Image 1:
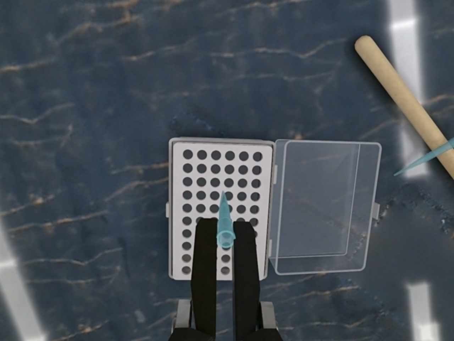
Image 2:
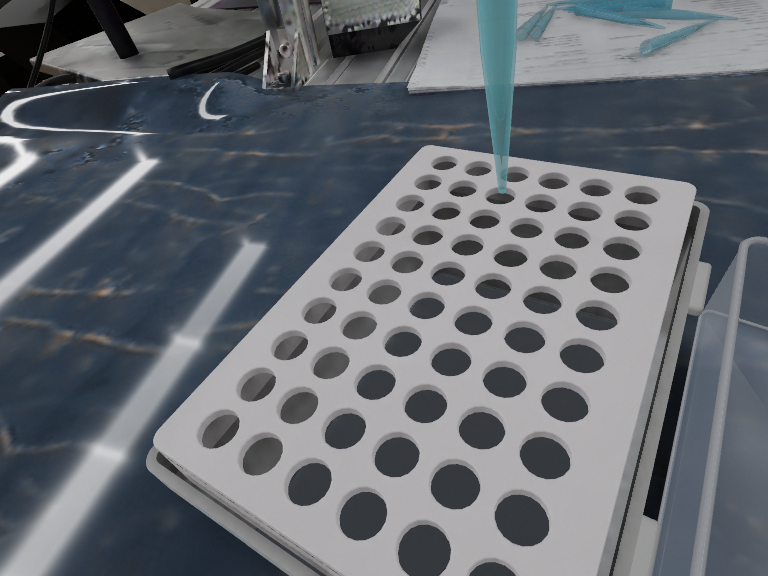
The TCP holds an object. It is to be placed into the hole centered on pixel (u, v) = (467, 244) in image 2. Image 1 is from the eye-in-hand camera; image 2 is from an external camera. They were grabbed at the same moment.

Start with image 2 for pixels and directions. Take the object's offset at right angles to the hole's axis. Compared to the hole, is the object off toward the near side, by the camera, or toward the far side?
Toward the far side, 4 mm.
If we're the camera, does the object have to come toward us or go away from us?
toward us
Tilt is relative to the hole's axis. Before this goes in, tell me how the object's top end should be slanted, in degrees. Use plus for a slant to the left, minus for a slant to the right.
-2°
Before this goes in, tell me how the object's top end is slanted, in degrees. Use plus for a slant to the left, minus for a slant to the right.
+2°
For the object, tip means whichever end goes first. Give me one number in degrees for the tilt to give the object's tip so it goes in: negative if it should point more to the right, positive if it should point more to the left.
+2°
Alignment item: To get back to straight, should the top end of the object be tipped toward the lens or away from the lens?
The top end should be tipped 4° away from the lens.
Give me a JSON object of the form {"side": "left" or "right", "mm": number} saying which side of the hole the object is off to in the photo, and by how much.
{"side": "right", "mm": 8}
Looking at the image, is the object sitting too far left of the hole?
No
